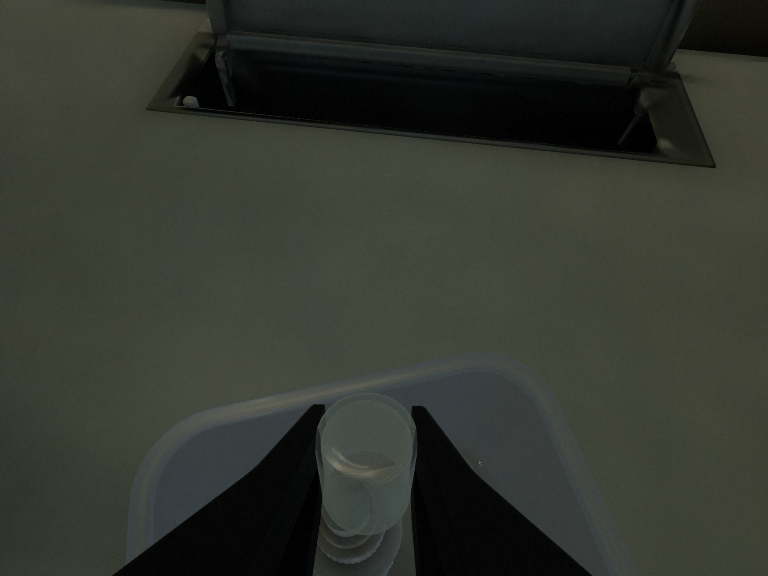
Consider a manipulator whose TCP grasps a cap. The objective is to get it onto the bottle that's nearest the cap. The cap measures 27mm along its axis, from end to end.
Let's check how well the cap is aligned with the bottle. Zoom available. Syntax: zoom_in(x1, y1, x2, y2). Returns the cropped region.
zoom_in(300, 396, 480, 576)
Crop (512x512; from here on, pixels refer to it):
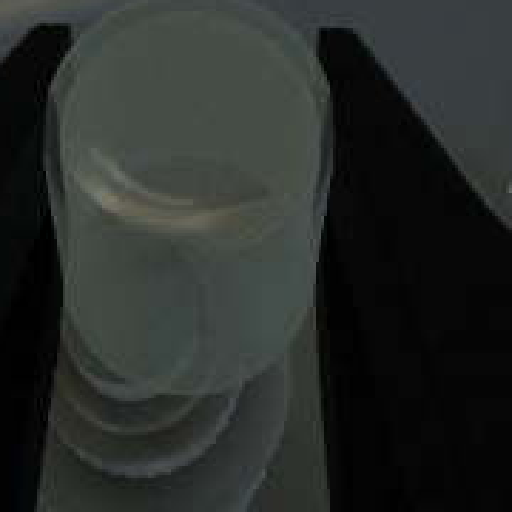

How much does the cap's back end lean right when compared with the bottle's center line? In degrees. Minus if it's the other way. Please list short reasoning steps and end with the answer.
Lower end at (189, 264)
20 mm back along its center line: (189, 154)
If it were straight, that would be at (187, 207)
The difference has a component of 1.1 px right
At about 13.39 px/mm, that's 1.1 / 13.39 = 0.1 mm
Its back end leans asin(0.1 / 20) = 0° that way
Answer: 0

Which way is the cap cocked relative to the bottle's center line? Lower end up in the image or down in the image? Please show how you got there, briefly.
Lower end at (189, 264)
20 mm back along its center line: (189, 154)
If it were straight, that would be at (187, 207)
The difference has a component of 54.2 px up in the image
At about 13.81 px/mm, that's 54.2 / 13.81 = 3.9 mm
Its back end leans asin(3.9 / 20) = 11° that way, so its lower end points down in the image
Answer: down

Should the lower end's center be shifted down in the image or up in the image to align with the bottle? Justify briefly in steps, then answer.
Lower end at (189, 264), bottle at (128, 302)
Gap along the axis ≈ 14.0 mm
Pushed straight on, it lands at (190, 294)
Its miss has a component of 7.8 px up in the image
Scale that way ≈ 11.44 px/mm
Offset = 7.8 / 11.44 = 0.7 mm
Answer: down
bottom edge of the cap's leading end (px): (186, 399)
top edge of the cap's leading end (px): (191, 145)
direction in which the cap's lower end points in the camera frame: [-0.03, 0.71, 0.70]
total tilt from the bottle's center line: 11 degrees
